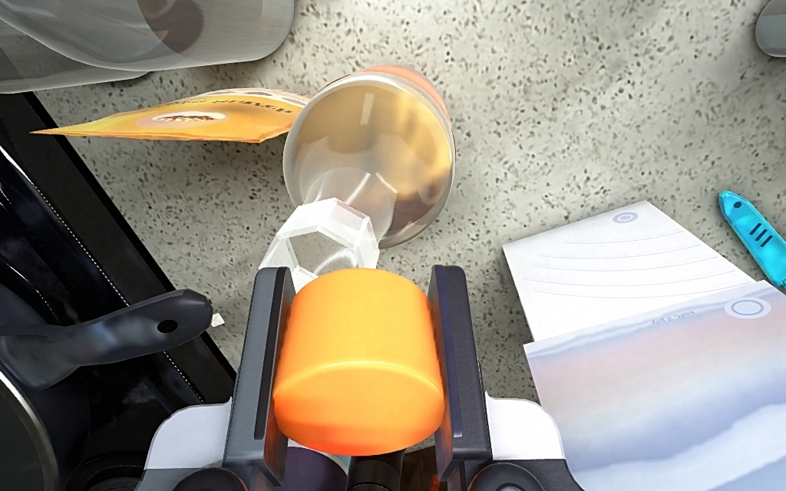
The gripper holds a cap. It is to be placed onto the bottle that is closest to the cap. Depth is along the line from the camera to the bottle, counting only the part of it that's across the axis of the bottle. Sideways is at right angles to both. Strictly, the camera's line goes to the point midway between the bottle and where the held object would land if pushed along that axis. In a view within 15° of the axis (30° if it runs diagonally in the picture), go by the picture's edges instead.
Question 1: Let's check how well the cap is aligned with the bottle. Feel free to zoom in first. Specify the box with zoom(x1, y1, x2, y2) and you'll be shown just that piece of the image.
zoom(190, 160, 510, 480)
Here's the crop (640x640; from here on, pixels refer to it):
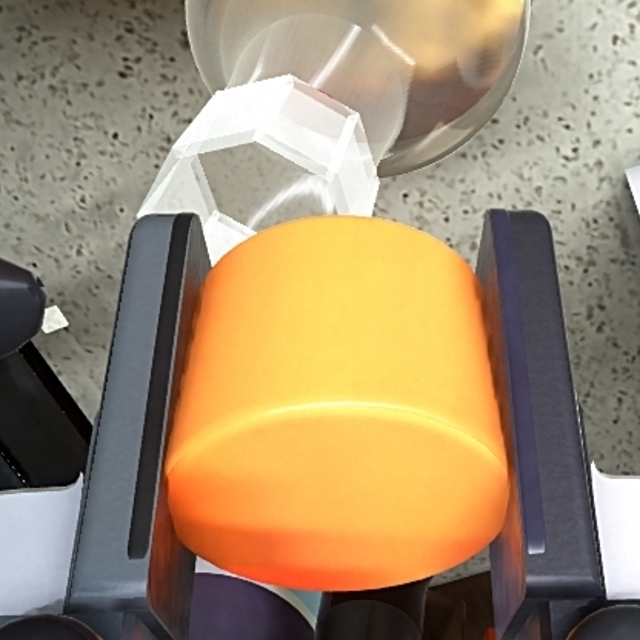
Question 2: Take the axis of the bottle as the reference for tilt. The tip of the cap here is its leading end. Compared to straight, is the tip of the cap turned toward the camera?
Yes
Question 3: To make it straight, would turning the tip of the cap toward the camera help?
No
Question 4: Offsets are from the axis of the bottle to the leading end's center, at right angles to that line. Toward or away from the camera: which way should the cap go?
Toward the camera
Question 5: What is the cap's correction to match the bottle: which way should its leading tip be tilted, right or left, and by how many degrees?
Right, 12 degrees
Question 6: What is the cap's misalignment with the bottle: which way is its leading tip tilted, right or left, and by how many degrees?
Left, 12 degrees
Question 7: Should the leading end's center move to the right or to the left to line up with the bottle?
left
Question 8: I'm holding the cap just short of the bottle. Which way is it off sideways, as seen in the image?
Right.
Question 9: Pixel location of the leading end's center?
(343,315)
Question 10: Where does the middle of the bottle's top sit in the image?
(249,233)
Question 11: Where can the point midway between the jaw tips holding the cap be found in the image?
(344,254)
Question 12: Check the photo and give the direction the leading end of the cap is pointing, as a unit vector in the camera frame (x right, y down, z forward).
[-0.04, -0.65, 0.76]
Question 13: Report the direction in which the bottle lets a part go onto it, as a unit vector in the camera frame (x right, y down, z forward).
[0.08, -0.40, 0.91]
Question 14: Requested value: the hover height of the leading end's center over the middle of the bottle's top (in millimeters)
7.8 mm
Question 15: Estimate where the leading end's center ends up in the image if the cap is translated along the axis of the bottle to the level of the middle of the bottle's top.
(352,277)
